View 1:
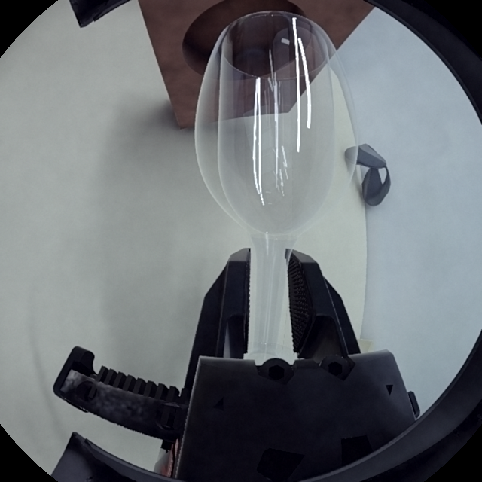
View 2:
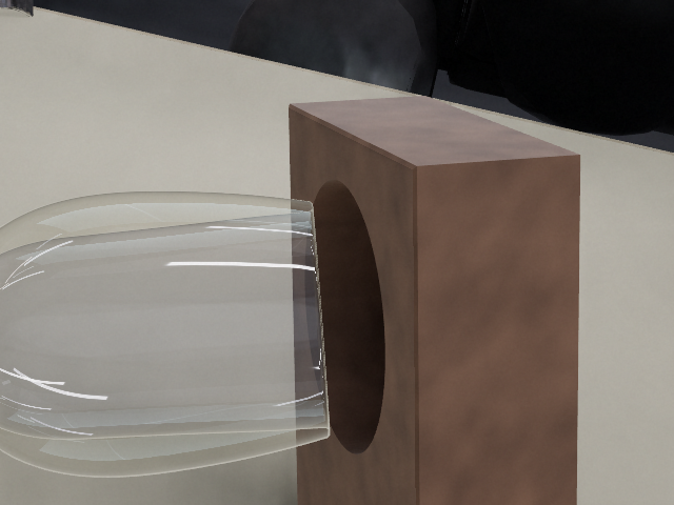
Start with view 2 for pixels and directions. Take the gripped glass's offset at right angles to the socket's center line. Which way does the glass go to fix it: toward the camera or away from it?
Away from the camera, 11 mm.
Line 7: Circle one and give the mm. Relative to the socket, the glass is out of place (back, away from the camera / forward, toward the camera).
Forward, toward the camera, 11 mm
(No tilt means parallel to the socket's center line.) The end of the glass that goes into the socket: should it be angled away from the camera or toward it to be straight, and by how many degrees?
Away from the camera, 15°
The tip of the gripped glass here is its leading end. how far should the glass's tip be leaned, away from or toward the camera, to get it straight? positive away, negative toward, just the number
+15°
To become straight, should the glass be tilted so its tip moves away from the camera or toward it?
It should be tilted so its tip moves away from the camera.
